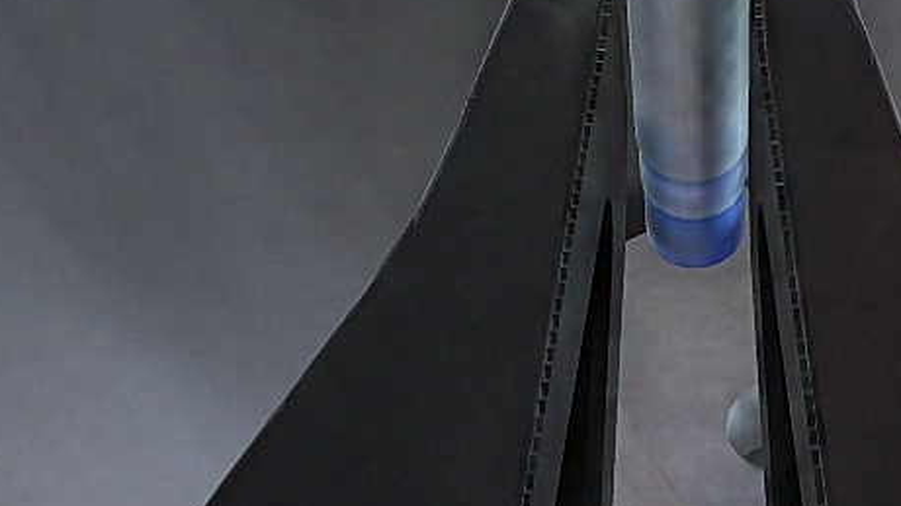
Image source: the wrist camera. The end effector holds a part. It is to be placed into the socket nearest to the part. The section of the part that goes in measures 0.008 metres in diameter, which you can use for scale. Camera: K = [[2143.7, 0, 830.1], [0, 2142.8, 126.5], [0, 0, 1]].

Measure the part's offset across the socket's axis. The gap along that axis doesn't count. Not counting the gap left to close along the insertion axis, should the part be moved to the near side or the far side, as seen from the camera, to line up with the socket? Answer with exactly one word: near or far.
near
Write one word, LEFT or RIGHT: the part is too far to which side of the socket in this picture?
LEFT
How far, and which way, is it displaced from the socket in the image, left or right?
7.0 mm left
